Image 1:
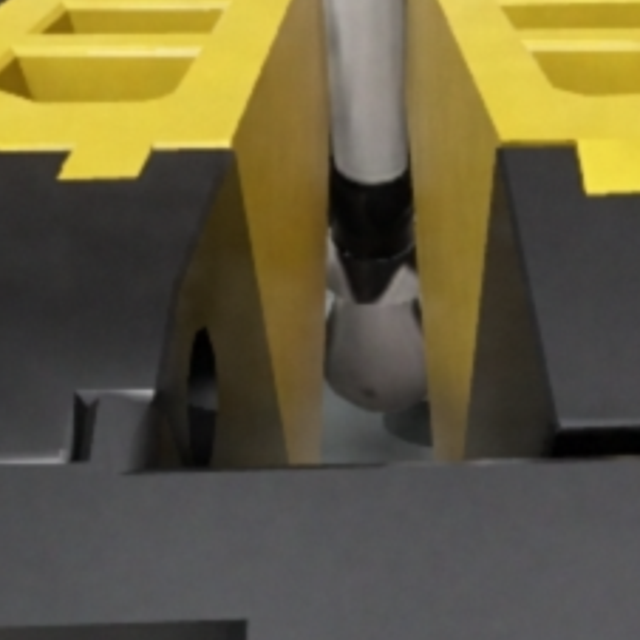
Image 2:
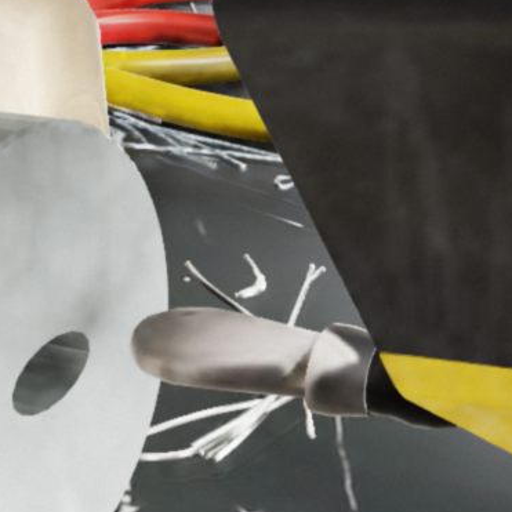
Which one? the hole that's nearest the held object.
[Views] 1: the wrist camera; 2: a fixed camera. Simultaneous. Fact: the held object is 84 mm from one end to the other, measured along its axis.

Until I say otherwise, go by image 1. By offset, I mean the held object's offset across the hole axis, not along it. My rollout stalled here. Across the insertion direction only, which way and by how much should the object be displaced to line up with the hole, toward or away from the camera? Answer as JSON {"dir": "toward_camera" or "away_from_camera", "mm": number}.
{"dir": "away_from_camera", "mm": 2.6}

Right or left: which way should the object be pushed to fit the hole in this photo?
It should be pushed to the right.

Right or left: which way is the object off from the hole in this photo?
It's off to the left.

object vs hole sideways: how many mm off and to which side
9.4 mm, left
